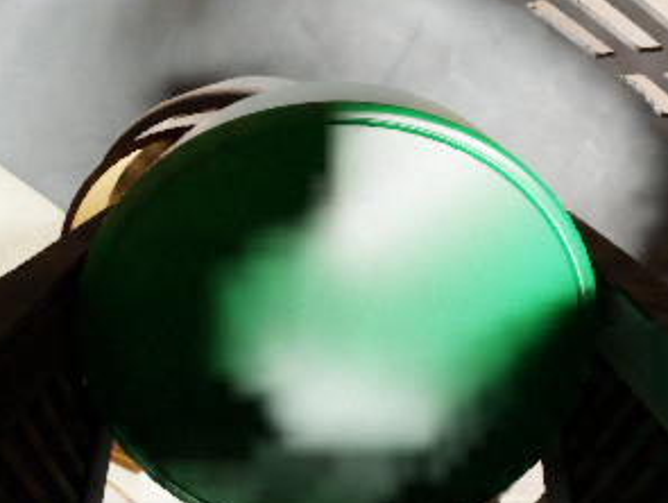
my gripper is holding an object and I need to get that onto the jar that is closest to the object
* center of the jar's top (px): (217, 293)
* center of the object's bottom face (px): (335, 300)
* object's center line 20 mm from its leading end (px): (339, 368)
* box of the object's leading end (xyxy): [120, 81, 549, 465]
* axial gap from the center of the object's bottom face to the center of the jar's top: 10 mm
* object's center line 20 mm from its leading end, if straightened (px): (339, 366)
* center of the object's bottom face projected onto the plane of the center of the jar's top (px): (334, 275)
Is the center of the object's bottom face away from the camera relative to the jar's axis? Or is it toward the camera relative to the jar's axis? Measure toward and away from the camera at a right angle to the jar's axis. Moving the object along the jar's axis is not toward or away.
toward
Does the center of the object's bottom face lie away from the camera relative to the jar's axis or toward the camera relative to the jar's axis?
toward
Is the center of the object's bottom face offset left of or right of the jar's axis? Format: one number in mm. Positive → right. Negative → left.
+19
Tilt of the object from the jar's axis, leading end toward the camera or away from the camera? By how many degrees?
toward, 1 degree
